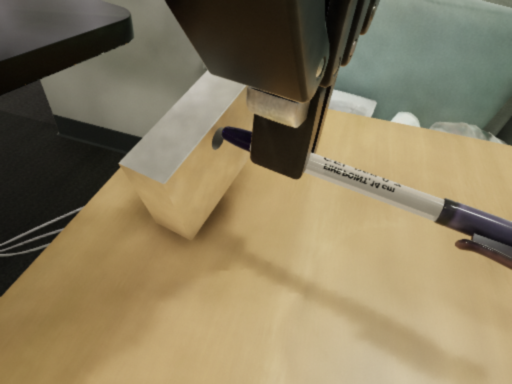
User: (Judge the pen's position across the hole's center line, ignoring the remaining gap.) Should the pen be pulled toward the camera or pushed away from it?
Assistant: pushed
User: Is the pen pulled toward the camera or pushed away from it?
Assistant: pulled
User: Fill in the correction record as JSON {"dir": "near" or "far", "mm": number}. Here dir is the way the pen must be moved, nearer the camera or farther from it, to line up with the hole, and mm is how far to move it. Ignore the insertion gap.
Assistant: {"dir": "far", "mm": 5}
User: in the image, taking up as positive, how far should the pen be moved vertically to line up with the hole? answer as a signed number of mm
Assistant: -4 mm
